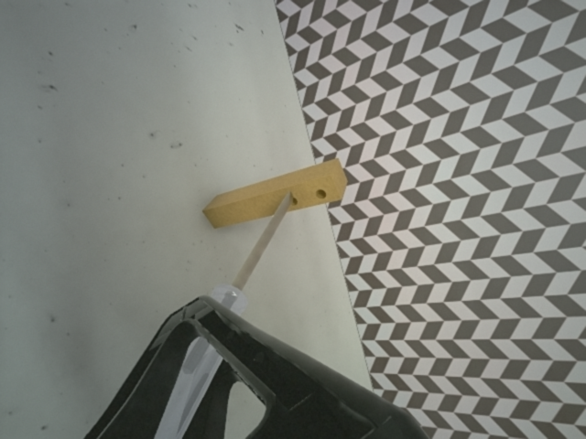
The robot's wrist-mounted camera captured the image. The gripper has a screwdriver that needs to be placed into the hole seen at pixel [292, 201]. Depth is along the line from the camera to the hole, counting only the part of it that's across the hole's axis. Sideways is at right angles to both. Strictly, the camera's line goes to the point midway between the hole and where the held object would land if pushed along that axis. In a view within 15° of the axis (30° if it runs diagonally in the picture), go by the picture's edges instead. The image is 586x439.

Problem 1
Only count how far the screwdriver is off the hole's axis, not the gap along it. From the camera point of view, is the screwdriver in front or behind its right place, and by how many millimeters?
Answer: In front, 6.1 mm
